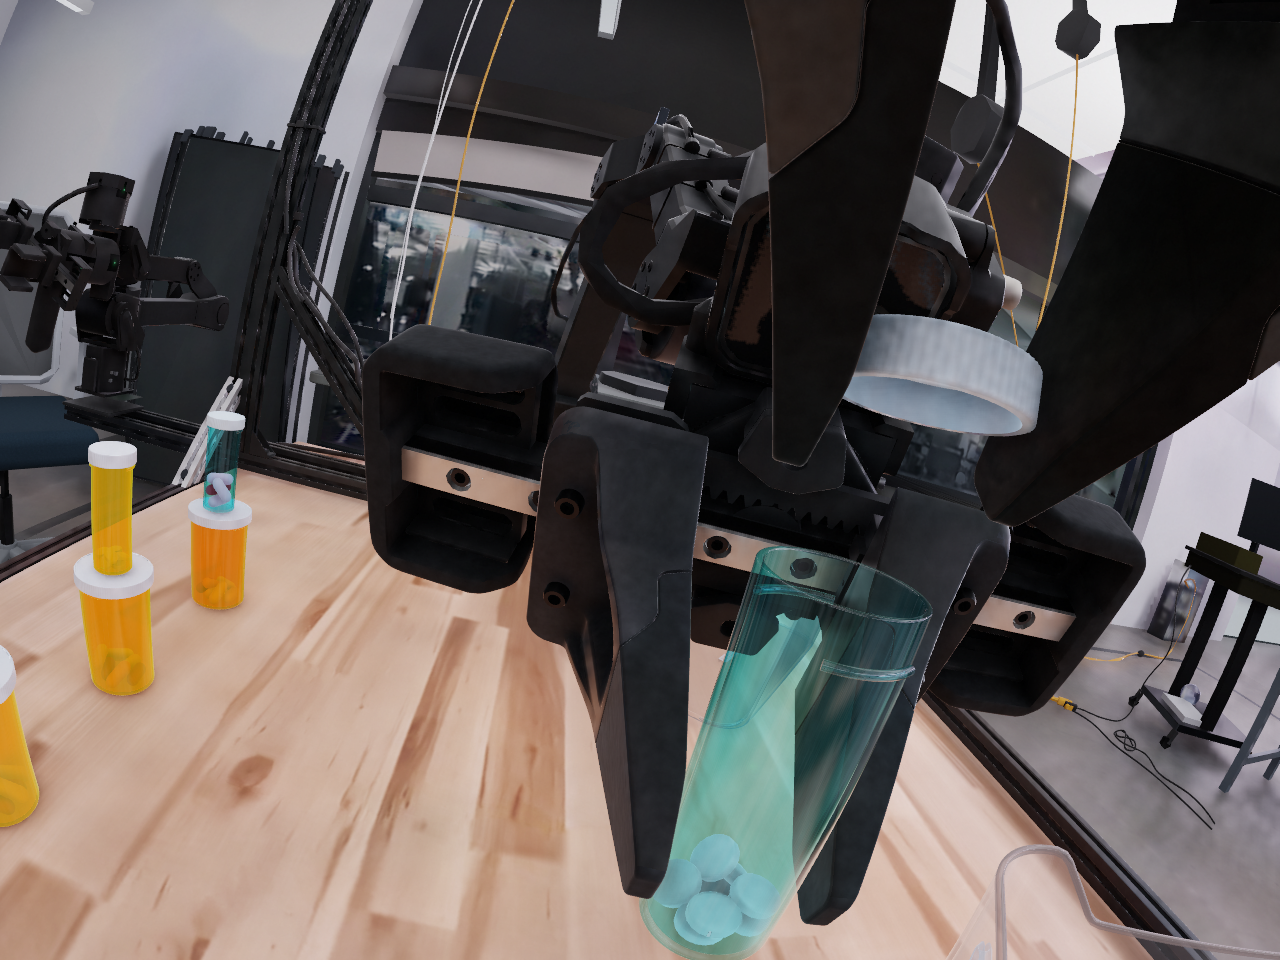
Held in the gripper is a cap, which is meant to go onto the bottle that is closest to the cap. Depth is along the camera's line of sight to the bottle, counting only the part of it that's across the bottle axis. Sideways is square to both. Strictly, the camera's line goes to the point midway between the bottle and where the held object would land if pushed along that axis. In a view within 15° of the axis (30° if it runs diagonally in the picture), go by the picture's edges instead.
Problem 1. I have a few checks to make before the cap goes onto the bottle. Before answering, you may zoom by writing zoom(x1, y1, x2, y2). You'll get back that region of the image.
zoom(550, 190, 1070, 710)
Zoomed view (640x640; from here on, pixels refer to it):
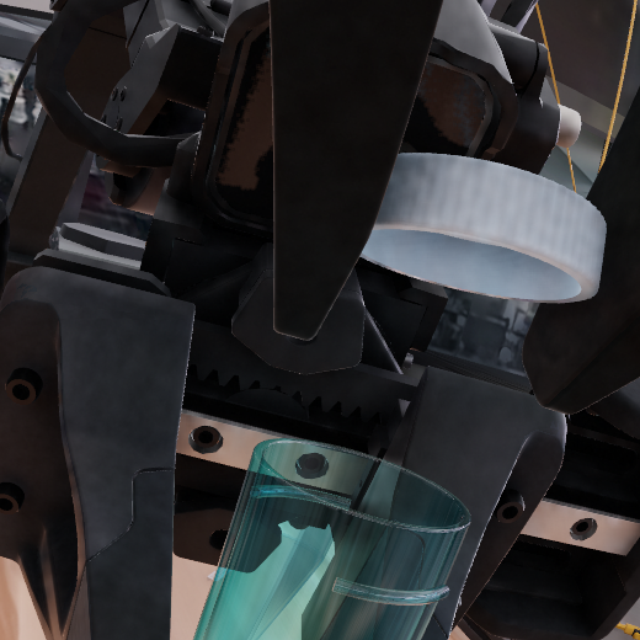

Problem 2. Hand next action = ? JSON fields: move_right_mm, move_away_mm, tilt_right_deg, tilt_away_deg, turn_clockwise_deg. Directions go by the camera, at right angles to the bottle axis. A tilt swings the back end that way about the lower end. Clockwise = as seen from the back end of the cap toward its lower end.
{"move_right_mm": -3.3, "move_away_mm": -1.8, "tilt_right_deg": 4, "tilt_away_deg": -9, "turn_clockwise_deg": 0}
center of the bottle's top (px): x=364, y=478
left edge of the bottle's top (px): x=256, y=440
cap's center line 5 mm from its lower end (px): x=474, y=218
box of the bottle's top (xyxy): [254, 436, 471, 529]
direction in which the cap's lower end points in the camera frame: [-0.24, 0.97, 0.01]
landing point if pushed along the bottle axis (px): x=396, y=485
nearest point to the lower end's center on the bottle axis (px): x=433, y=256
